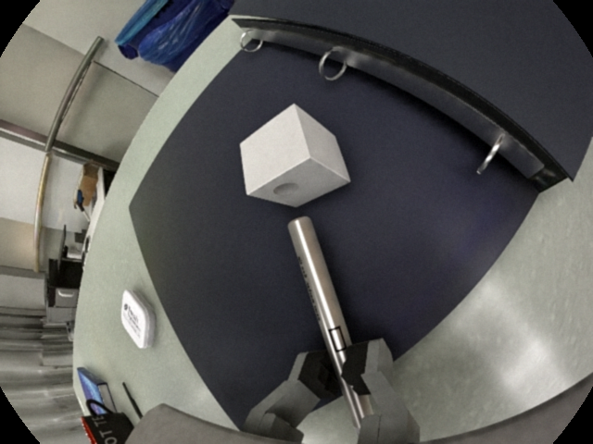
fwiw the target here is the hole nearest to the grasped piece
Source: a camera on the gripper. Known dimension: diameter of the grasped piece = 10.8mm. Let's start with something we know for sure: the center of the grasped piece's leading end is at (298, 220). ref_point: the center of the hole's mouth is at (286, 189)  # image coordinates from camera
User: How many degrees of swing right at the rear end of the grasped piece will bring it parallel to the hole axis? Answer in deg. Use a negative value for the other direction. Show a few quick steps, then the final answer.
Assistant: Leading end at (298, 220)
50 mm back along its center line: (333, 328)
If it were straight, that would be at (323, 331)
The difference has a component of 10.7 px right
At about 2.36 px/mm, that's 10.7 / 2.36 = 4.5 mm
Its rear end leans asin(4.5 / 50) = 5° that way, so its leading end points left
Answer: -5
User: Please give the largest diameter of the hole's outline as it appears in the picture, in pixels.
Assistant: 26
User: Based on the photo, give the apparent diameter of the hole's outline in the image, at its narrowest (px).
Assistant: 11
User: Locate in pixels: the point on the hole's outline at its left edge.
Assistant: (273, 192)
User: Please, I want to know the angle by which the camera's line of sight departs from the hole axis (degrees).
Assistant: 65
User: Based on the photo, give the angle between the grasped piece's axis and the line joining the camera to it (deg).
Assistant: 74
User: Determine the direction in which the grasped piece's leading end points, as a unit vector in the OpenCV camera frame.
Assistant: [-0.30, -0.91, 0.28]
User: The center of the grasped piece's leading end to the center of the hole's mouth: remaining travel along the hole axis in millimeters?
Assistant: 17.4 mm
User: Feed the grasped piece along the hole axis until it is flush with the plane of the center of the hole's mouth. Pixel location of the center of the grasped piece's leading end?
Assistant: (290, 186)
